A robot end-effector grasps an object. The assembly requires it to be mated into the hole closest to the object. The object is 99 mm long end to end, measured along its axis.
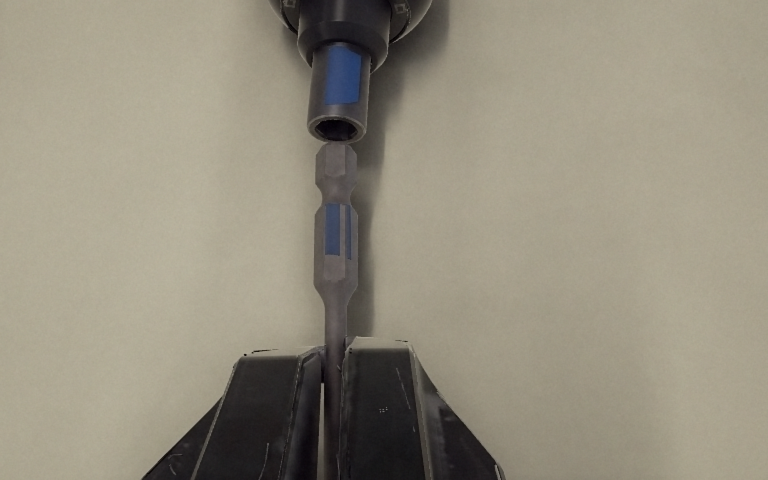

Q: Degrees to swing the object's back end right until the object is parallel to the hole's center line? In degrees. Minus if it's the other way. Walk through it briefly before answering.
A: Leading end at (336, 149)
50 mm back along its center line: (335, 444)
If it were straight, that would be at (312, 447)
The difference has a component of 21.7 px right
At about 6.82 px/mm, that's 21.7 / 6.82 = 3.2 mm
Its back end leans asin(3.2 / 50) = 4° that way, so its leading end points left
Final answer: -4
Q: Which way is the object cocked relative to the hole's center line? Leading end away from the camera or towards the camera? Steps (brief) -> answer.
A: If it were straight, the object would be seen about 62° from end-on
It's seen about 58° from end-on
Its back end leans 62 - 58 = 4° towards the camera, so its leading end points away from the camera
Final answer: Away
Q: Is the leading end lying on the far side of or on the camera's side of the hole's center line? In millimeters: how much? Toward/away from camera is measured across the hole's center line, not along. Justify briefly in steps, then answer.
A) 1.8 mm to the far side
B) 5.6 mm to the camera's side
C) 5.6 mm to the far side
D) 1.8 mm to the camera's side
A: Leading end at (336, 149), hole at (336, 130)
Gap along the axis ≈ 2.7 mm
Pushed straight in, it lands at (337, 135)
Its miss has a component of 5.0 px away from the camera
Scale that way ≈ 2.8 px/mm
Offset = 5.0 / 2.8 = 1.8 mm
Final answer: A
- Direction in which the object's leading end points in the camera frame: [-0.03, -0.91, 0.42]
